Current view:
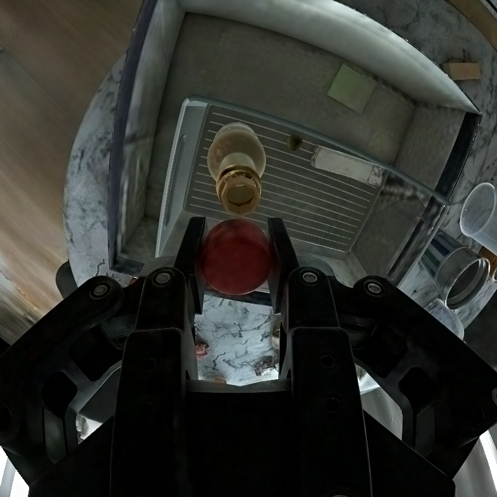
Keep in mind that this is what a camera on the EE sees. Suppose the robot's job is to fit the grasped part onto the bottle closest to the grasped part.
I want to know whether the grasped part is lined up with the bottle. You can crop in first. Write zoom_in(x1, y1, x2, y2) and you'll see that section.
zoom_in(160, 140, 300, 280)
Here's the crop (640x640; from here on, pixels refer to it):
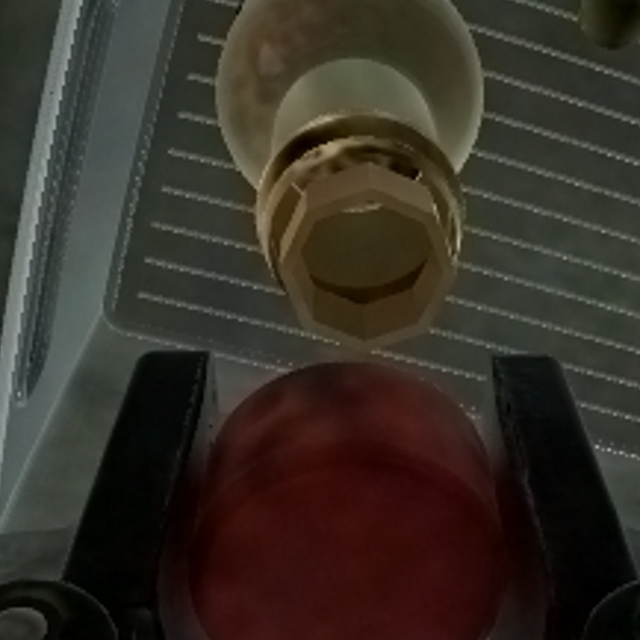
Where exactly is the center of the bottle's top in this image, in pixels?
(367, 272)
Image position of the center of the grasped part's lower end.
(348, 492)
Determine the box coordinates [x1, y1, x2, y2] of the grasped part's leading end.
[204, 359, 490, 608]
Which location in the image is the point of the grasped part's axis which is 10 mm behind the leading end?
(350, 562)
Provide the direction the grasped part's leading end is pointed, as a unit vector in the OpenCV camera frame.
[-0.06, -0.54, 0.84]
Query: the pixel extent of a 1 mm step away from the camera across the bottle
8.4
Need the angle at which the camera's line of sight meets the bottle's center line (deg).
22°
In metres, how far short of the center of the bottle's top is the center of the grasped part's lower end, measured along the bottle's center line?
0.0371 m
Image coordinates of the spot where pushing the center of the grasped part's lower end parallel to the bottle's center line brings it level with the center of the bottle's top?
(343, 312)
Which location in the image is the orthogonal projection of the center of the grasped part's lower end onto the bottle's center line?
(380, 443)
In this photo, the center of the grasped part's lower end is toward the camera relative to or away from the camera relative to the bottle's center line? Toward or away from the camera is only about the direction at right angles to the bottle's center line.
away
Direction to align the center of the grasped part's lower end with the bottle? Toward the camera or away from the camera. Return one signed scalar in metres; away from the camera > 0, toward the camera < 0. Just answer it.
-0.0046
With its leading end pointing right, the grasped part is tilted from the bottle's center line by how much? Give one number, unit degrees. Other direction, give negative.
0
